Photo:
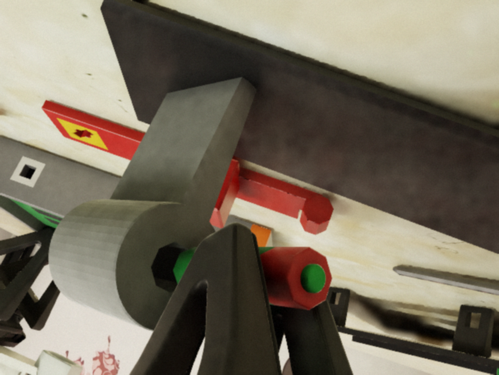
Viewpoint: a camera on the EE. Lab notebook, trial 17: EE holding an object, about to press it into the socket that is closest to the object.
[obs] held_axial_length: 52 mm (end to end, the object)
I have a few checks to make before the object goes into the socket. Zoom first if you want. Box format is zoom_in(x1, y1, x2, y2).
zoom_in(130, 180, 320, 370)
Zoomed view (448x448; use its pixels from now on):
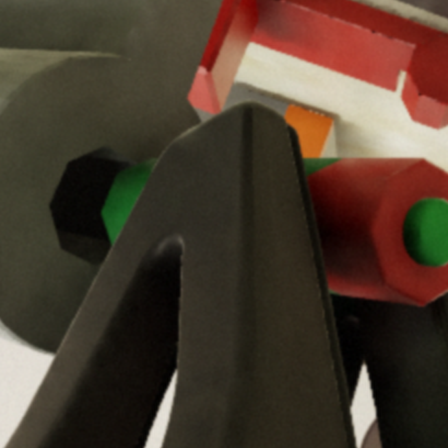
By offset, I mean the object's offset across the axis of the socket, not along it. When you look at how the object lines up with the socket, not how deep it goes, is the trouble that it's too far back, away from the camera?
Yes
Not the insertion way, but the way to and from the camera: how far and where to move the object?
6 mm closer to the camera
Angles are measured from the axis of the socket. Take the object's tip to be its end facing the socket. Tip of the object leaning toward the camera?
No
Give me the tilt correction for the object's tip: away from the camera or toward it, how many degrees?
Toward the camera, 8.0°
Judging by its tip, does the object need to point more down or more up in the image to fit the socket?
up
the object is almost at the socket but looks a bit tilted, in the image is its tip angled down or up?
its tip is angled down.
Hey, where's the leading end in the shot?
(147, 212)
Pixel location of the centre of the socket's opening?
(100, 205)
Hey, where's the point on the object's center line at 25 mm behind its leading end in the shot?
(266, 220)
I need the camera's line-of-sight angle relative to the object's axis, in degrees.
29.3°
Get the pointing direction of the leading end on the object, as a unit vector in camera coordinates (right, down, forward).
[-0.57, 0.09, 0.81]
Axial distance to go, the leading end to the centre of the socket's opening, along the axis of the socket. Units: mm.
1 mm
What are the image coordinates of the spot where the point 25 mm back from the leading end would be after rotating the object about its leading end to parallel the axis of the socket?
(289, 240)
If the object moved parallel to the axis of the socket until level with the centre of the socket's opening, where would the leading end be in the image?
(143, 211)
